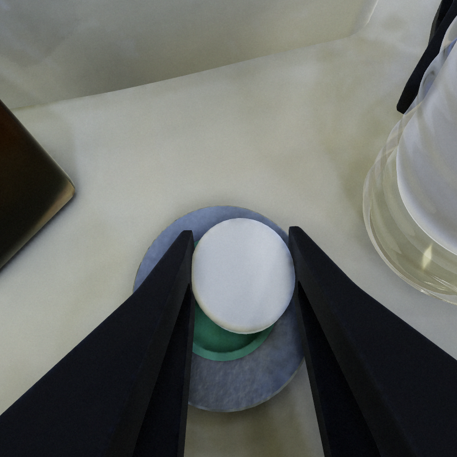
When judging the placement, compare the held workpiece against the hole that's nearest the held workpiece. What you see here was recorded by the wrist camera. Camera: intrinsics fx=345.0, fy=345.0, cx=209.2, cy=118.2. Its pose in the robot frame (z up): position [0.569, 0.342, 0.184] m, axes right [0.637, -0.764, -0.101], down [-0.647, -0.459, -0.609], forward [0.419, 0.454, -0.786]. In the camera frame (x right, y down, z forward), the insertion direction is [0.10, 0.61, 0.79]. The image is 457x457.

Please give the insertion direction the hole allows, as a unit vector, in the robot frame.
[0.00, 0.00, -1.00]
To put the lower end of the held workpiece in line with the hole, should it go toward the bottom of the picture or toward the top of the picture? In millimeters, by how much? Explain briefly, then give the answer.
Lower end at (242, 277), hole at (221, 291)
Gap along the axis ≈ 3.4 mm
Pushed straight in, it lands at (242, 280)
Its miss has a component of 10.7 px toward the top of the picture
Scale that way ≈ 3.35 px/mm
Offset = 10.7 / 3.35 = 3.2 mm
Final answer: 3.2 mm down
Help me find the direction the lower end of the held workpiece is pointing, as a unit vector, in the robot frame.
[0.06, 0.06, -1.00]
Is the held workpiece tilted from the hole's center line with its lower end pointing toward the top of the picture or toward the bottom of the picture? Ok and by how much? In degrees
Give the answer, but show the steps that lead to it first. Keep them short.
Lower end at (242, 277)
10 mm back along its center line: (241, 272)
If it were straight, that would be at (241, 269)
The difference has a component of 3.2 px toward the bottom of the picture
At about 3.59 px/mm, that's 3.2 / 3.59 = 0.9 mm
Its back end leans asin(0.9 / 10) = 5° that way, so its lower end points toward the top of the picture
Final answer: 5° up
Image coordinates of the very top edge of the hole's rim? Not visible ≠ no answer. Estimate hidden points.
(220, 240)
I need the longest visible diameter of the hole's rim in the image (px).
112
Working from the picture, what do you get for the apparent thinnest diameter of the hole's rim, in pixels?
101
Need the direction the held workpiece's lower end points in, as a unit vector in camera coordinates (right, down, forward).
[0.09, 0.54, 0.84]
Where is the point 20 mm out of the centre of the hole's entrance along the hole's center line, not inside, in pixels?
(215, 275)
